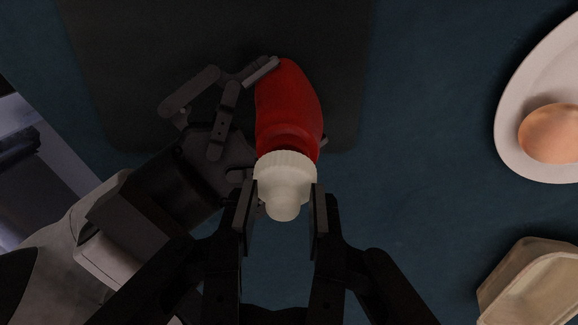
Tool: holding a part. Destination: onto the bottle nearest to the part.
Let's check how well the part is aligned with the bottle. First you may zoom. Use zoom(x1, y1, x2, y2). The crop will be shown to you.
zoom(210, 100, 350, 240)
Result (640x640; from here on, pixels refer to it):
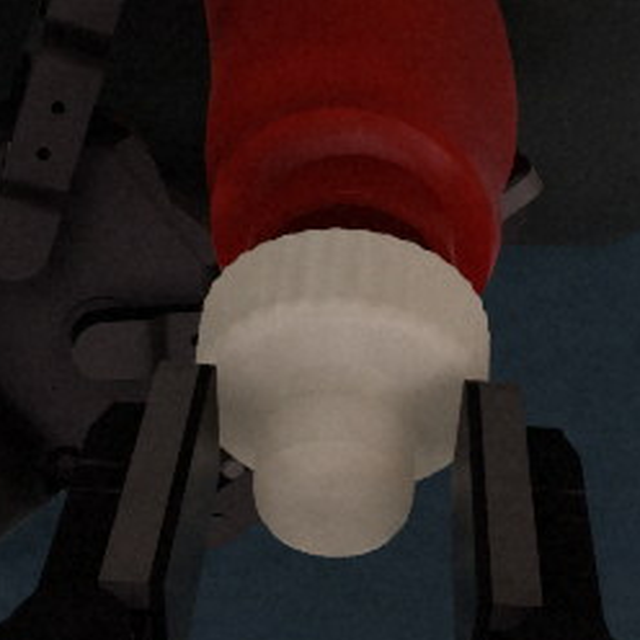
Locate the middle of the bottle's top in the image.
(348, 288)
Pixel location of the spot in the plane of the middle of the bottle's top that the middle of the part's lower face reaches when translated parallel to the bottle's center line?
(347, 300)
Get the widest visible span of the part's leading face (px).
287 px
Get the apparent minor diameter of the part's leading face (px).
195 px
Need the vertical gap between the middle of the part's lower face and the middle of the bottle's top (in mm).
8.0 mm
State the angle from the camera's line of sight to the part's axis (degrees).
47°
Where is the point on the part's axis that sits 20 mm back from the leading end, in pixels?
(336, 450)
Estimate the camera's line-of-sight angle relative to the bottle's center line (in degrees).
32°
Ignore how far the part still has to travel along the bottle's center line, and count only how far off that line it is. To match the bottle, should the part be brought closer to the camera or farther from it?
Closer
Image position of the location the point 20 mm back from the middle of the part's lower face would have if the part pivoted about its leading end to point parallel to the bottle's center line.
(338, 422)
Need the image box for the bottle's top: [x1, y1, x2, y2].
[241, 192, 456, 376]
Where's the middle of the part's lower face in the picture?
(344, 332)
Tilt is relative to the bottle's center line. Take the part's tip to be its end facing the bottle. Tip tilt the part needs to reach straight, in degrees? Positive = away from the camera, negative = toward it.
+14°
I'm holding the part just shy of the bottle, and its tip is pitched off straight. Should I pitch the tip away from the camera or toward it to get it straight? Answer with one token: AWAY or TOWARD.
AWAY
